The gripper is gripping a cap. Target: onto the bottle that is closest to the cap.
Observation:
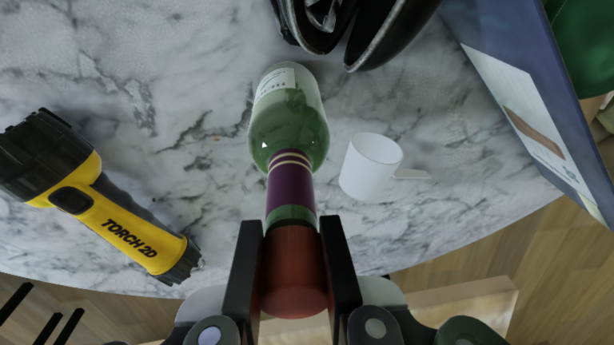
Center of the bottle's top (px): (291, 237)
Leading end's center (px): (292, 245)
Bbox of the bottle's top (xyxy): [264, 218, 318, 254]
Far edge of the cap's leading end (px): (293, 264)
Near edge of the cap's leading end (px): (292, 224)
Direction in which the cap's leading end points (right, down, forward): [-0.07, -0.63, 0.77]
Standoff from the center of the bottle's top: 0.43 cm
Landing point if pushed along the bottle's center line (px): (292, 237)

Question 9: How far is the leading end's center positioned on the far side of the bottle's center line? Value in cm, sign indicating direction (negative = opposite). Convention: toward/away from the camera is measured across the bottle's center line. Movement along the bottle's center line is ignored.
-0.02

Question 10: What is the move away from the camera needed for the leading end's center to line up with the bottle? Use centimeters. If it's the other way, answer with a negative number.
+0.02

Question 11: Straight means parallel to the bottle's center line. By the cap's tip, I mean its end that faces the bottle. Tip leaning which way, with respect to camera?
Toward the camera.

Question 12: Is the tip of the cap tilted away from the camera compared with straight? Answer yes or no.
no
